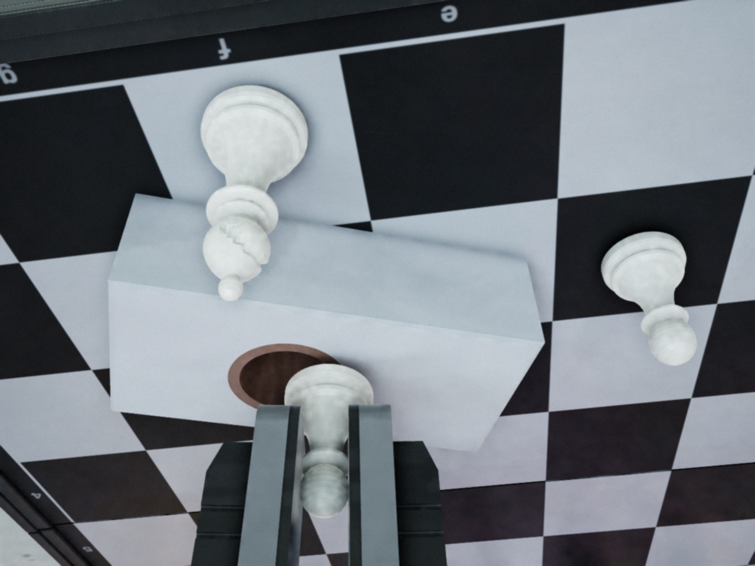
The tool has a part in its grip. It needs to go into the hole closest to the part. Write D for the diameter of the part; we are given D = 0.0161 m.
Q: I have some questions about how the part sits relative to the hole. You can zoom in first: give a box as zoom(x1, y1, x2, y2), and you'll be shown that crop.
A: zoom(190, 276, 480, 566)
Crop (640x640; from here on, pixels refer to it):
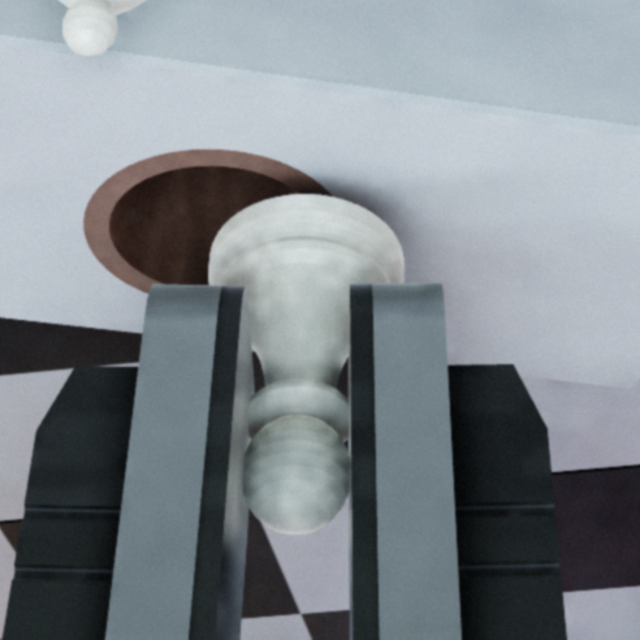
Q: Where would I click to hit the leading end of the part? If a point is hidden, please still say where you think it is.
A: (307, 256)
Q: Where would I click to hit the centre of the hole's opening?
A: (216, 232)
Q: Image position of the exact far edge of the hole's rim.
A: (214, 293)
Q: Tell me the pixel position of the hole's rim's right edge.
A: (321, 236)
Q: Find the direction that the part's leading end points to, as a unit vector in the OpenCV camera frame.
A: [-0.01, -0.63, 0.77]
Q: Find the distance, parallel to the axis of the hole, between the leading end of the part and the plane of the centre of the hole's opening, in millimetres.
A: 4 mm
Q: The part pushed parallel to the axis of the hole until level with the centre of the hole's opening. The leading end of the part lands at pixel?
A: (308, 221)
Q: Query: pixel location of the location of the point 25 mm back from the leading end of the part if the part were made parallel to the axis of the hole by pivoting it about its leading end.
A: (299, 535)
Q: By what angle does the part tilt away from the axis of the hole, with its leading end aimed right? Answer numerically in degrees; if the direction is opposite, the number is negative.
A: 1
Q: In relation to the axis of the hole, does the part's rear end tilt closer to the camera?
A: yes
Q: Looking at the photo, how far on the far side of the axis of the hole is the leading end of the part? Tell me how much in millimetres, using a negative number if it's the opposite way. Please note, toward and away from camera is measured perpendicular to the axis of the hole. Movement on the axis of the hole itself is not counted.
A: -2
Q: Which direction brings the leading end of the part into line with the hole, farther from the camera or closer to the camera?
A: farther
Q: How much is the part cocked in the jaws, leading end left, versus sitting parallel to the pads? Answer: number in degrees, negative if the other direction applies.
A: -1
